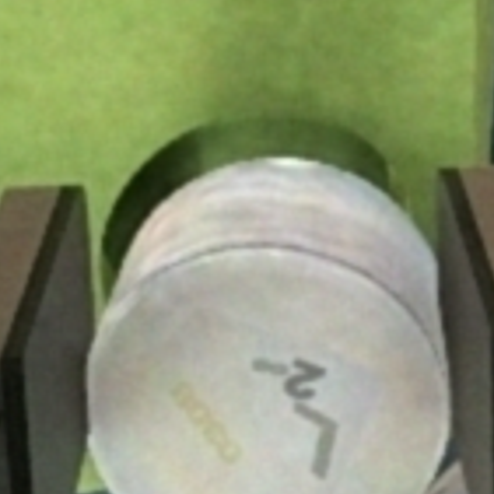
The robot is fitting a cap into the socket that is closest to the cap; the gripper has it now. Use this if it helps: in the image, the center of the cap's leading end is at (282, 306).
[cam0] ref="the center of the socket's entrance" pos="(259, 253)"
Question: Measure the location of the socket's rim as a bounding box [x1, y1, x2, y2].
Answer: [100, 111, 413, 389]
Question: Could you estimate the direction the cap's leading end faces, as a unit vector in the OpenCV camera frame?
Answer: [0.00, -0.24, 0.97]
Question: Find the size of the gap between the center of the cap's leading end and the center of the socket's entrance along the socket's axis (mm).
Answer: 13.5 mm
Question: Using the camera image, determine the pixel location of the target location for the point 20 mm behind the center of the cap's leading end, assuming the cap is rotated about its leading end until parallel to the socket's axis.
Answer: (316, 425)
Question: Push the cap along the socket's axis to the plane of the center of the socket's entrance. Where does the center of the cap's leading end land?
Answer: (262, 239)
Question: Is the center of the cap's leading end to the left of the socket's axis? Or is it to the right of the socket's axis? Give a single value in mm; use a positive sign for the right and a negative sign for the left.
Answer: +0.8
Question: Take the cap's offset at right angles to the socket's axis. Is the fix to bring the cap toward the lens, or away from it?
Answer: Away from the lens, 1.6 mm.
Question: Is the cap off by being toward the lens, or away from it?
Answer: Toward the lens, 1.6 mm.
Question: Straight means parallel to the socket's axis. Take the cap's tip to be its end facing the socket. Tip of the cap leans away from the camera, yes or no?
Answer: Yes
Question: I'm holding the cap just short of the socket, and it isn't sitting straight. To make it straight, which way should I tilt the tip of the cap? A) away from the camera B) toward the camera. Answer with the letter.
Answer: B
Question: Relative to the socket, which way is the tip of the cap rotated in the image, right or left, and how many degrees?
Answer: Right, 11 degrees
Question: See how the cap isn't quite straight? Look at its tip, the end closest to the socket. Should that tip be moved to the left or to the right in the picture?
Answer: Left
